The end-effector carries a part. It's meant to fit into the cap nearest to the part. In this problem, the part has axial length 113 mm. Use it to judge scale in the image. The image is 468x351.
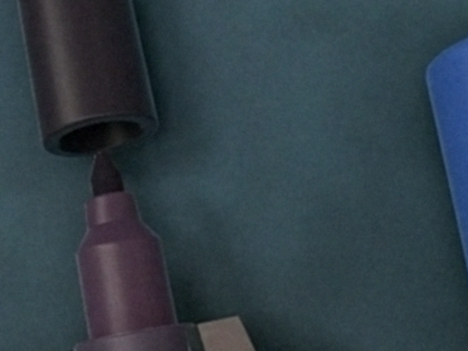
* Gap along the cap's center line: 4.9 mm
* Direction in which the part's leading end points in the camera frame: [-0.17, -0.97, 0.19]
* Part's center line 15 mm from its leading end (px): [120, 257]
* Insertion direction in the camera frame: [-0.18, -0.95, 0.26]

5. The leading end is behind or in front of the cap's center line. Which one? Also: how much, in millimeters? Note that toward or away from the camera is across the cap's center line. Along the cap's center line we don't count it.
7.8 mm in front

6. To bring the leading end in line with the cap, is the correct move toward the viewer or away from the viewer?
Away

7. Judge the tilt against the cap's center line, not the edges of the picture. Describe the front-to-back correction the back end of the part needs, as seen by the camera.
Leaning toward the camera

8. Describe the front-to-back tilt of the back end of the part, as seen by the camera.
Leaning away from the camera
